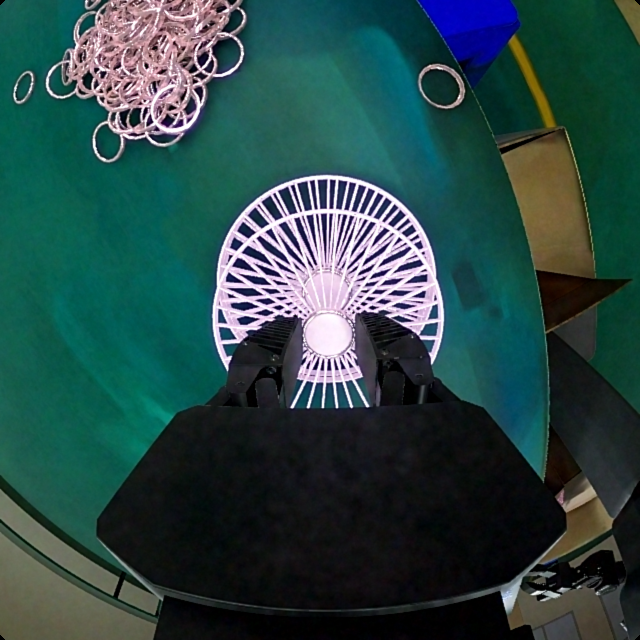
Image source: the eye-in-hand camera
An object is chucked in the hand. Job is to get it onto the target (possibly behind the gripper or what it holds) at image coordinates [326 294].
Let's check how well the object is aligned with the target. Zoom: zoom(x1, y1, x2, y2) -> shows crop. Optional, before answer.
zoom(160, 170, 500, 510)
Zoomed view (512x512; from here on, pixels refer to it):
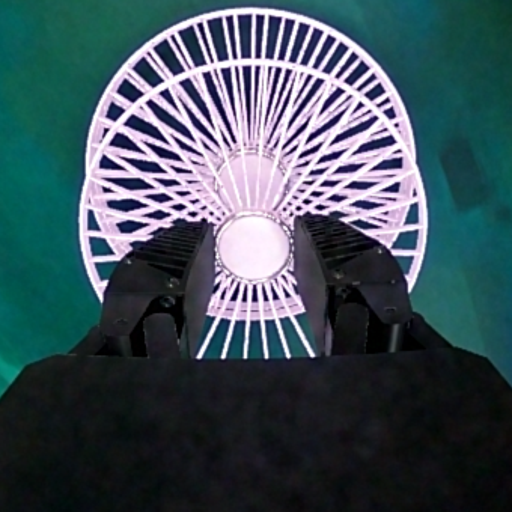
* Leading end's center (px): (253, 237)
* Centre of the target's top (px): (251, 186)
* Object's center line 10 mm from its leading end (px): (253, 246)
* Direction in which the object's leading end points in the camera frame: [0.02, -0.35, 0.94]
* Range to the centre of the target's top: 18.9 cm
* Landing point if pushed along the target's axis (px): (253, 228)

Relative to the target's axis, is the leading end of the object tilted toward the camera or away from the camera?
Away

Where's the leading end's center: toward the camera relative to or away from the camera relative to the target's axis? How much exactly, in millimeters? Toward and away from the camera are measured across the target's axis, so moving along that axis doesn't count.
19 mm away

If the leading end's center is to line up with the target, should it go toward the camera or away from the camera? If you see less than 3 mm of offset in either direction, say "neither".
Toward
